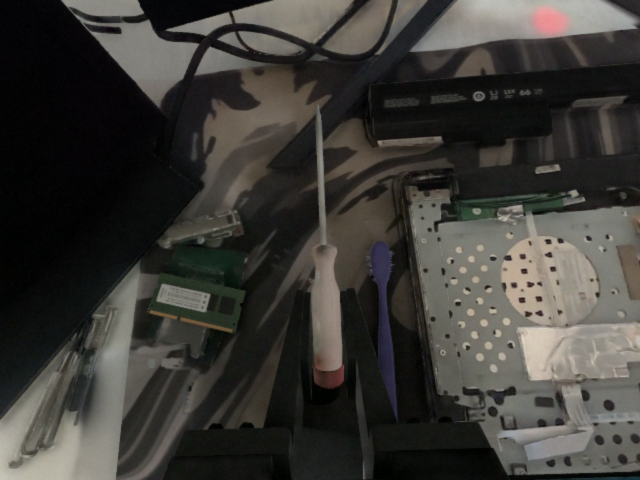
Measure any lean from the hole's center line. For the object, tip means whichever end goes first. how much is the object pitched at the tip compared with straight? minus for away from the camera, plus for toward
+7°
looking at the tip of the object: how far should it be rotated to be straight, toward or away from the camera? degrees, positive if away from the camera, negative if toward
+7°
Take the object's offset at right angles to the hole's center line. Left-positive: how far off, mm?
-4.5 mm
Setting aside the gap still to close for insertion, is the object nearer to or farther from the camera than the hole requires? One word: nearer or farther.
farther
